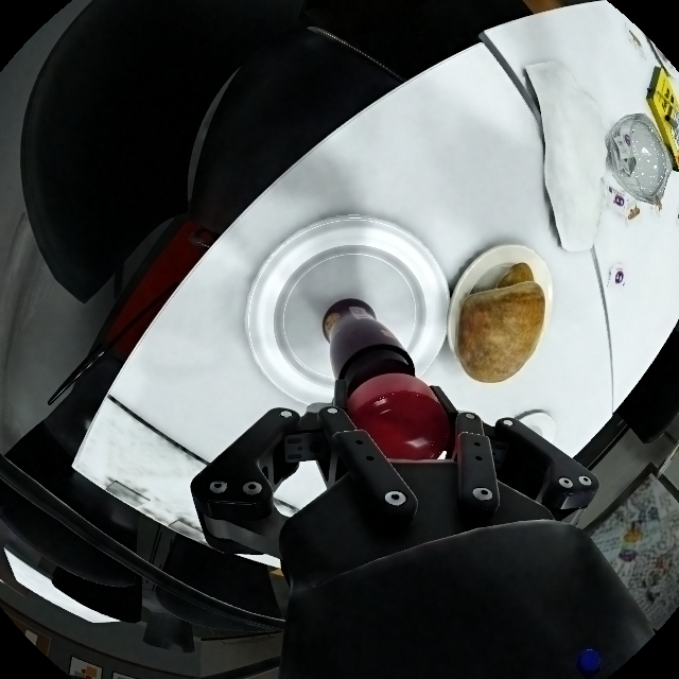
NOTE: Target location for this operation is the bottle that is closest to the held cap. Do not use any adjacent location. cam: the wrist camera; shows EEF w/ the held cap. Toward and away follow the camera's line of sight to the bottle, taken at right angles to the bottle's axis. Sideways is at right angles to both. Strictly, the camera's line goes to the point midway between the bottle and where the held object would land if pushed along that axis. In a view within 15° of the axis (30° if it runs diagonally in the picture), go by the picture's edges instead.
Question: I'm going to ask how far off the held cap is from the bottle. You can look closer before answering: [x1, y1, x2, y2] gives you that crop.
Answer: [310, 310, 460, 460]
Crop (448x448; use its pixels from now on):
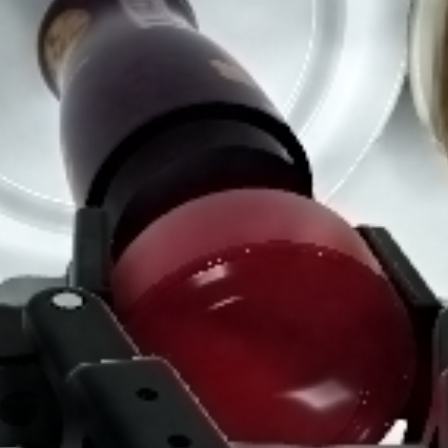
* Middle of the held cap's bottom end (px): (243, 319)
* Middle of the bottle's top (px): (217, 240)
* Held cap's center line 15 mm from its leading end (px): (255, 366)
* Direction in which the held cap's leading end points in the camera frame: [0.02, -0.27, 0.96]

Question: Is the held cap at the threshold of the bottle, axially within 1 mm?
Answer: No
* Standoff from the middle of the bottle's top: 23.7 mm
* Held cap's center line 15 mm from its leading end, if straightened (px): (270, 376)
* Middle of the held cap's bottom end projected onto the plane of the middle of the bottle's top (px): (206, 243)

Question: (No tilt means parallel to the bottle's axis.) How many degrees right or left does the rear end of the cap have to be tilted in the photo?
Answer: 5° right.

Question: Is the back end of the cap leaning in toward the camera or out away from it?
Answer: toward

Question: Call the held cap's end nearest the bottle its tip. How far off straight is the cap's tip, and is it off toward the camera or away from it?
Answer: 12°, away from the camera

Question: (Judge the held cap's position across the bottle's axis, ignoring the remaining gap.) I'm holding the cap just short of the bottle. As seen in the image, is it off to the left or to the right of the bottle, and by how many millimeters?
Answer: To the left, 2.1 mm
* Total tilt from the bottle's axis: 13°
